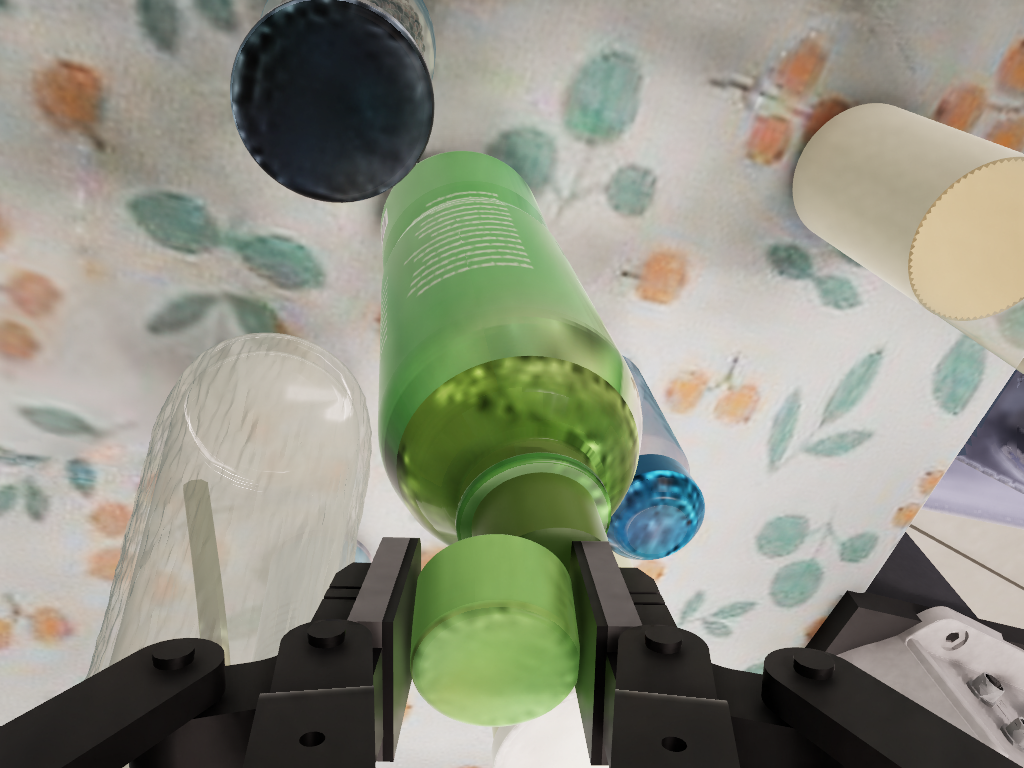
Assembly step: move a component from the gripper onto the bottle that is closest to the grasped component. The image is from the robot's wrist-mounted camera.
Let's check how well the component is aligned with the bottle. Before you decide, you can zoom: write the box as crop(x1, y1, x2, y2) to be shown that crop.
crop(260, 308, 720, 768)
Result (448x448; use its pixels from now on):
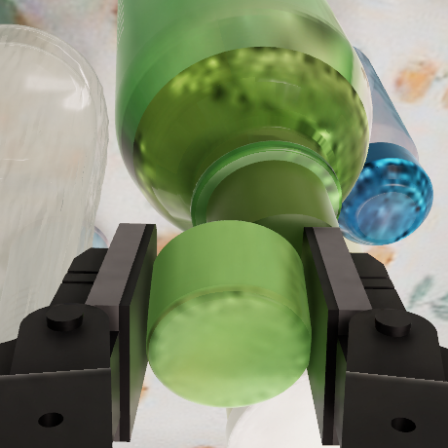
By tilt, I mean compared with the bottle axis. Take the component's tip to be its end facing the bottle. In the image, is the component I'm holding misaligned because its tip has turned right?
Yes
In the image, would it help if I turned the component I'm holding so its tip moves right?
No
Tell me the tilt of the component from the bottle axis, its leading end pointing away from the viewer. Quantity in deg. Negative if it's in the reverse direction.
2
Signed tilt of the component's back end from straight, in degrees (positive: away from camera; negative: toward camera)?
-2°
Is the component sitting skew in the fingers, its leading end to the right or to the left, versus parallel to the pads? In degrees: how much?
2° left
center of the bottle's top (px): (281, 267)
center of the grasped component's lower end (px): (227, 280)
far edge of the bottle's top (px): (290, 314)
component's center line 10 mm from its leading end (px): (228, 319)
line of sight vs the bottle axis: 44°
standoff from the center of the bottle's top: 1.8 mm
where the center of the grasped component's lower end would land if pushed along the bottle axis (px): (226, 273)
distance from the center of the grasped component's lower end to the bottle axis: 10.7 mm
